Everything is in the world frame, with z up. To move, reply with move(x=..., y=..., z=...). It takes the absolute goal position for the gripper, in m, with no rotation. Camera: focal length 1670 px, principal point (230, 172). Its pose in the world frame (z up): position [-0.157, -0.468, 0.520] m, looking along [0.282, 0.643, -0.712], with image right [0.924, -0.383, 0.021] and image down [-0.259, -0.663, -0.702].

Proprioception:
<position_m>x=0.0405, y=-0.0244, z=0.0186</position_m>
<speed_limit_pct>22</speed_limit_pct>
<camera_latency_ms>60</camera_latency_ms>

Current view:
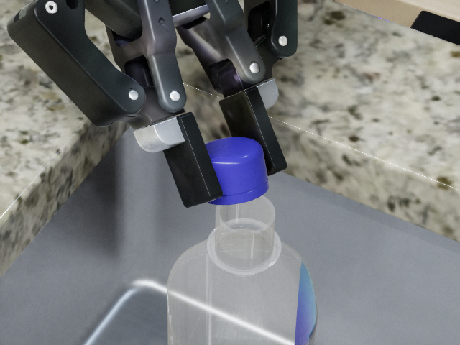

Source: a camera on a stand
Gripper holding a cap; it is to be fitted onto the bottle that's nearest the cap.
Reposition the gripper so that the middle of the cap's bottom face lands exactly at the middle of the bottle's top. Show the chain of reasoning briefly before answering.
Now at x=0.0405, y=-0.0244, z=0.0186
Move by x=0.0028, y=-0.0065, z=-0.0078
x: 0.0405 + 0.0028 = 0.0433
y: -0.0244 - 0.0065 = -0.0309
z: 0.0186 - 0.0078 = 0.0108
Answer: move(x=0.0433, y=-0.0309, z=0.0108)
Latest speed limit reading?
22%
